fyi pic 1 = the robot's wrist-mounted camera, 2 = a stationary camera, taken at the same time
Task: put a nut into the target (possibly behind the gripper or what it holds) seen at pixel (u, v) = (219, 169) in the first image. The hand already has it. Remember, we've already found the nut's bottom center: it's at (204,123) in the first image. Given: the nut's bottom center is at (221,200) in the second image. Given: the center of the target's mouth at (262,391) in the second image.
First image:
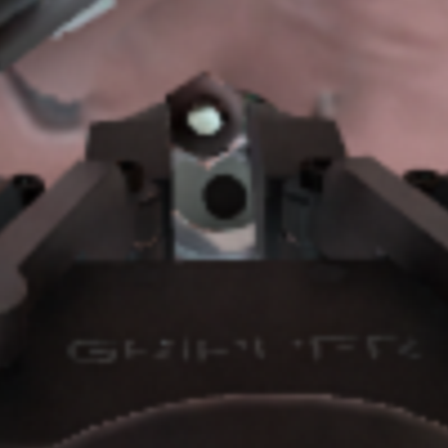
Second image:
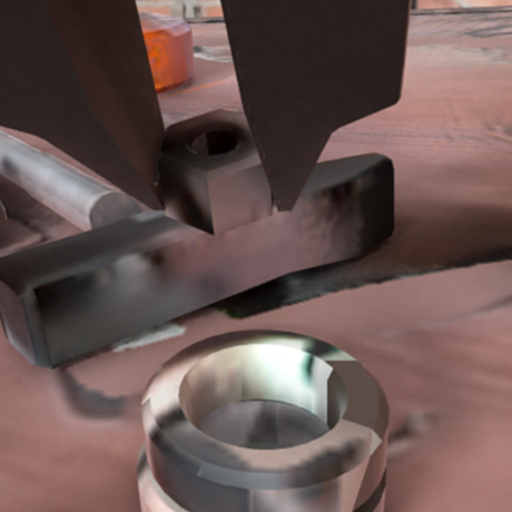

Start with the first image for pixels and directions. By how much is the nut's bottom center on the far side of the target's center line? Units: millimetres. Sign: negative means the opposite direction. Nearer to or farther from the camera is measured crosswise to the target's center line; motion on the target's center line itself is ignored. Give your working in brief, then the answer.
The first image: bottom at (204,123), target at (219,169)
The second image: bottom at (221,200), target at (262,391)
Let g be the gap along the axis, d the offset away from the first image's camera, and s the offset to the right in the first image
s ≈ -3.6 mm
In the first image it looks 7.8 mm out along the axis: 0.34 g + 0.94 d + 0.02 s = 7.8
In the second image it looks 24.8 mm out along the axis: 0.79 g + 0.6 d - 0.13 s = 24.8
Solving: g = 33.7 mm, d = -3.8 mm
Answer: -3.8
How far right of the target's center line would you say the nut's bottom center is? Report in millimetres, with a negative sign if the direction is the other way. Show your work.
Bottom at (204,123), target at (219,169)
Gap along the axis ≈ 33.9 mm
Pushed straight in, it lands at (199,187)
Its miss has a component of 17.7 px left
Scale that way ≈ 4.88 px/mm
Offset = 17.7 / 4.88 = 3.6 mm
Answer: -3.6
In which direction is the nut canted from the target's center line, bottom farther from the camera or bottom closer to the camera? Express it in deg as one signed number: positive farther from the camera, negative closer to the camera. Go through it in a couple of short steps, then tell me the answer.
Bottom at (204,123)
10 mm back along its center line: (205,116)
If it were straight, that would be at (206,101)
The difference has a component of 14.2 px closer to the camera
At about 5.41 px/mm, that's 14.2 / 5.41 = 2.6 mm
Its back end leans asin(2.6 / 10) = 15° that way, so its bottom points farther from the camera
Answer: 15
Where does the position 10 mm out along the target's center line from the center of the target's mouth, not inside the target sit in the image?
(221,151)
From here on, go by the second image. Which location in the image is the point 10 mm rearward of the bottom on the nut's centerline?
(214,138)
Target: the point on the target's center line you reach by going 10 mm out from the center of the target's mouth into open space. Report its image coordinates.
(260,337)
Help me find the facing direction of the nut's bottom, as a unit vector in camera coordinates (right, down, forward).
[0.16, 0.76, 0.62]
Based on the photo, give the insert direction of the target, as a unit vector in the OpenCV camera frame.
[0.09, 0.91, 0.41]
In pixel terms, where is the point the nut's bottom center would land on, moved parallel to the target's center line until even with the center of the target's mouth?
(233,405)
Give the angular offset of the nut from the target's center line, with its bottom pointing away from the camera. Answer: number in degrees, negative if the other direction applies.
15
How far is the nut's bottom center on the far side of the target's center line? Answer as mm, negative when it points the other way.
-3.1
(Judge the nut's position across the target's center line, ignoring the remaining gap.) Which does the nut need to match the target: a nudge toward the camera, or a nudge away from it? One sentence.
It needs a nudge away from the camera.
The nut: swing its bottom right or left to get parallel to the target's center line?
left
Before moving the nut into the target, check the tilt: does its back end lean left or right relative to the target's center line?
left
